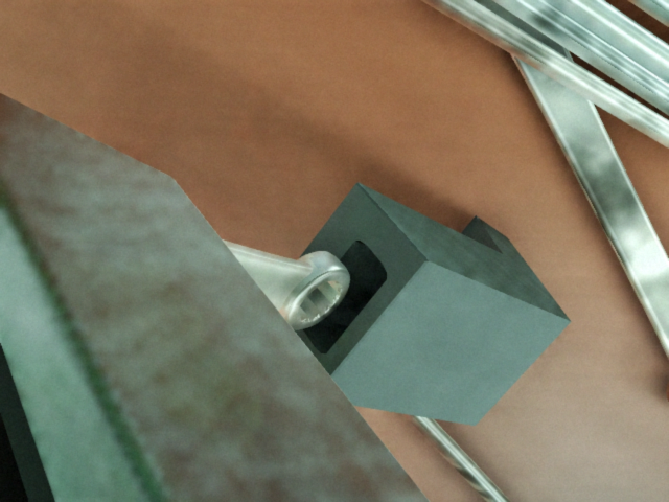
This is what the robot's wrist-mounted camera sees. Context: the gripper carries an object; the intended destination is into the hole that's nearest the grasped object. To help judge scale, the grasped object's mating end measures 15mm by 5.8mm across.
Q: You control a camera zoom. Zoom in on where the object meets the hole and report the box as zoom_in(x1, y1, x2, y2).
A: zoom_in(160, 150, 460, 450)
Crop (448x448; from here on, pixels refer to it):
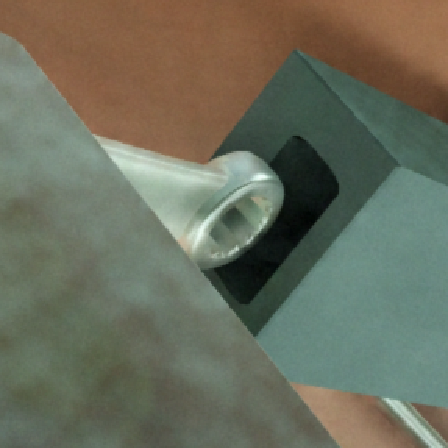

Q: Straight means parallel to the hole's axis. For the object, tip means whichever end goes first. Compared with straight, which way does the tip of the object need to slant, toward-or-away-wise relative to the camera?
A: Toward the camera

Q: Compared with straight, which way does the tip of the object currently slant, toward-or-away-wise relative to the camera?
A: Away from the camera

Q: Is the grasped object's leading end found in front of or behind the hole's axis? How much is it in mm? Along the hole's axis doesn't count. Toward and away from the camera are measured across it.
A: 1.0 mm behind

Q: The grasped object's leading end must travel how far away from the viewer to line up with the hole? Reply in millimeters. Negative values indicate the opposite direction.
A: -1.0

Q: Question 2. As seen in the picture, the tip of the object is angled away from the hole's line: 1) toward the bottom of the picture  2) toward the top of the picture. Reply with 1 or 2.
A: 2

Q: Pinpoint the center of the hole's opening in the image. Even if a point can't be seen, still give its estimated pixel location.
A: (269, 219)

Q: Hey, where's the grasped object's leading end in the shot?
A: (255, 218)

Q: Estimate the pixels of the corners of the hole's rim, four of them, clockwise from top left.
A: (297, 128), (345, 186), (242, 312), (201, 250)

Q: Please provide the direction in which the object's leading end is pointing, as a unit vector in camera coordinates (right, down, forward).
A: [0.49, 0.17, 0.86]

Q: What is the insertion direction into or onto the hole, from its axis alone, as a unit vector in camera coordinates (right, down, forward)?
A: [0.65, 0.25, 0.71]

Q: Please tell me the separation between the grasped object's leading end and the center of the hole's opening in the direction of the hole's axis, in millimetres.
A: 1.6

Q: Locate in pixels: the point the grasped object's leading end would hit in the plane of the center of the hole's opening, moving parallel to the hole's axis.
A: (263, 221)

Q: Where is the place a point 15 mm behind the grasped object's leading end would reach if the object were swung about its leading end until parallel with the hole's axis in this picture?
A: (169, 191)
